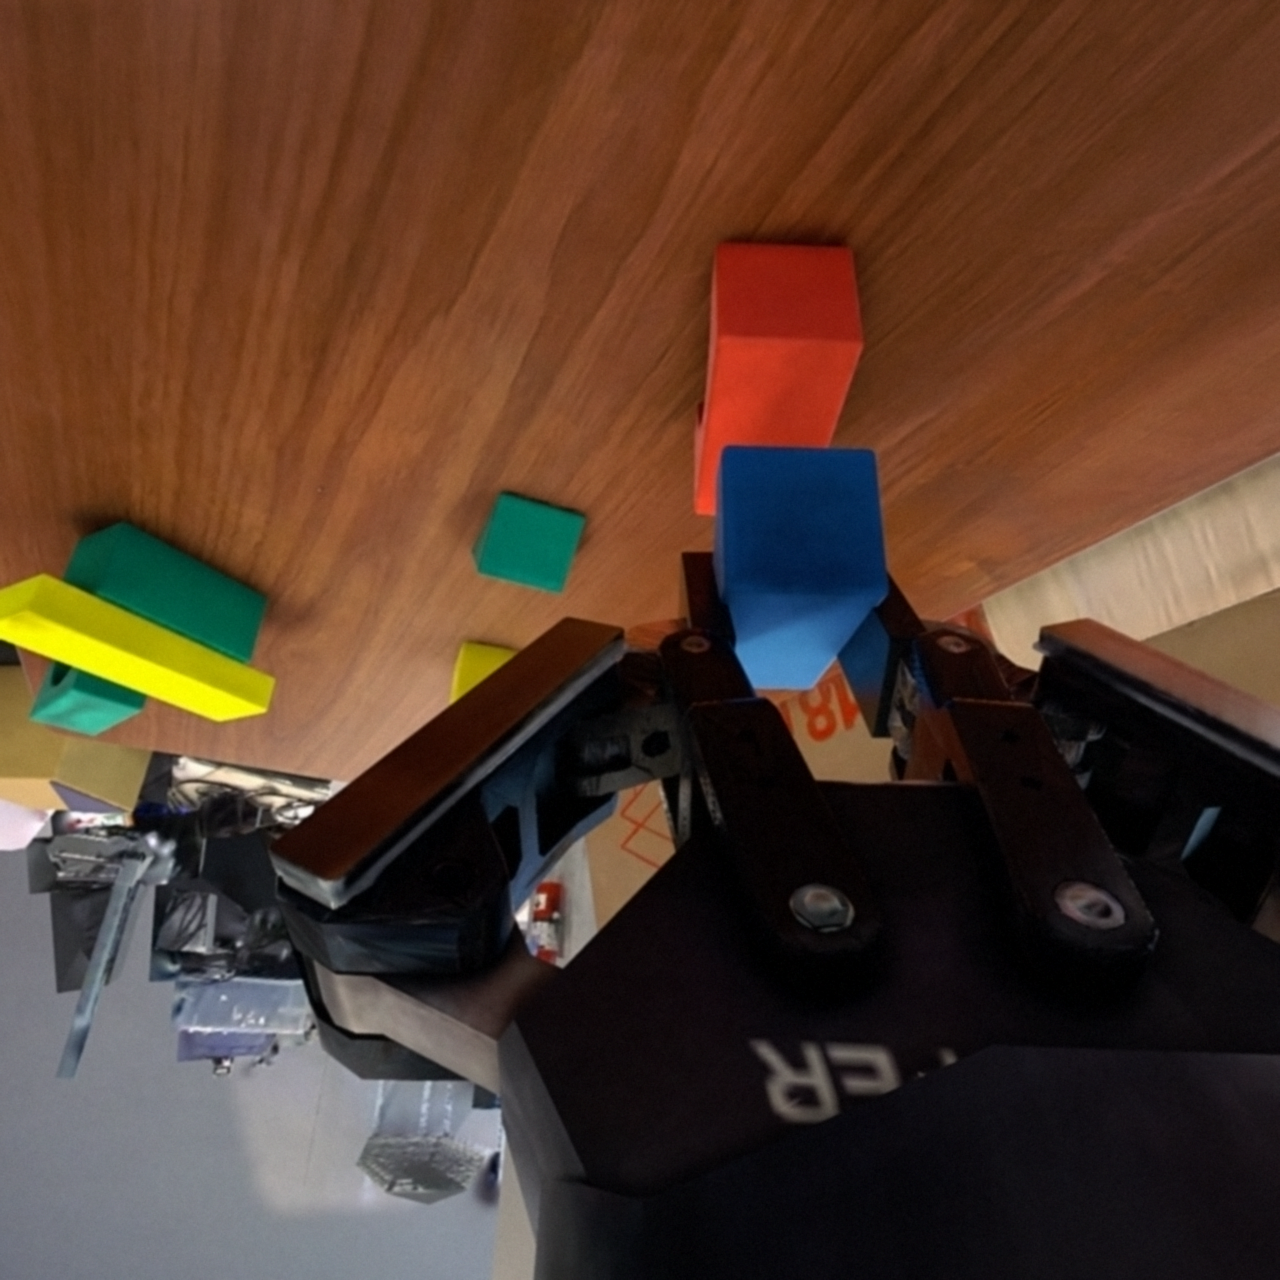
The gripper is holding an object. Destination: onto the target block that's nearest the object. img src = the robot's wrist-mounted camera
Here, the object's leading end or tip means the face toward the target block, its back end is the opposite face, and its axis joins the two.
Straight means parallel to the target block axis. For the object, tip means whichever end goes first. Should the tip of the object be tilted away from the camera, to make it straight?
Yes
